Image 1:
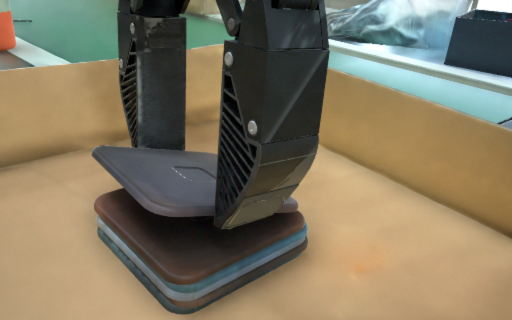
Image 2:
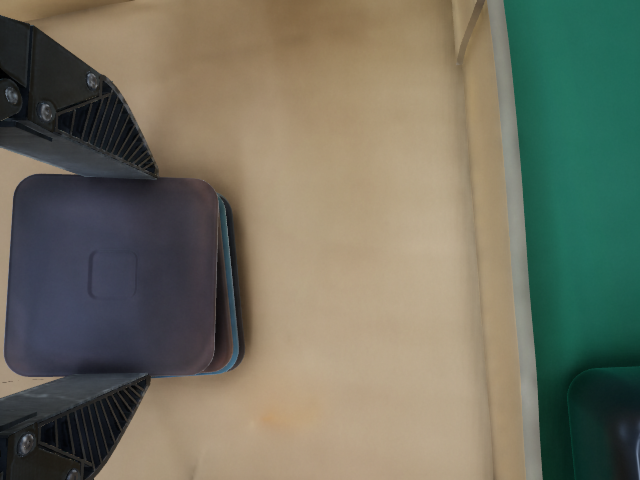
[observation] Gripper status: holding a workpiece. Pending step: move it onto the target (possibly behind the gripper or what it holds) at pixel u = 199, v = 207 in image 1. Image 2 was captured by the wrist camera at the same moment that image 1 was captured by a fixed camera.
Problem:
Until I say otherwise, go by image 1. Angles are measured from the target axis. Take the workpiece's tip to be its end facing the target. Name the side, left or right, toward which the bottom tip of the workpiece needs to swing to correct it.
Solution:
right
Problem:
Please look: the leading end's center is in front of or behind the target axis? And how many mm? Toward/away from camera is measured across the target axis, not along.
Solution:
behind, 4 mm
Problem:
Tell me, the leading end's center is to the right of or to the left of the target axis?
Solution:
left
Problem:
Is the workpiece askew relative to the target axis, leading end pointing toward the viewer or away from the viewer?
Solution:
toward
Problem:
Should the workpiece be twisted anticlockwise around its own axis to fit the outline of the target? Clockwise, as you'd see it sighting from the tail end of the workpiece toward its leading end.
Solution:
yes
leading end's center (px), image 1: (194, 180)
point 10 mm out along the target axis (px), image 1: (200, 187)
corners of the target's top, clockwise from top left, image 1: (86, 196), (214, 158), (313, 217), (176, 283)
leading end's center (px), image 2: (115, 274)
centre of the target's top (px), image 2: (134, 284)
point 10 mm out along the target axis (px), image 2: (120, 286)
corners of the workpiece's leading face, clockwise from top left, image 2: (17, 173), (219, 179), (213, 374), (4, 376)
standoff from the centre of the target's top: 12 mm
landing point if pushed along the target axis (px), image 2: (132, 272)
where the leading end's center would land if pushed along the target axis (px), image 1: (193, 202)
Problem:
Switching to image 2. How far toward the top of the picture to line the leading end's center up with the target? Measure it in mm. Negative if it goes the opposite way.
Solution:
-5
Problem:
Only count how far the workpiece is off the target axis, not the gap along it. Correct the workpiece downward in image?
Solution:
Yes
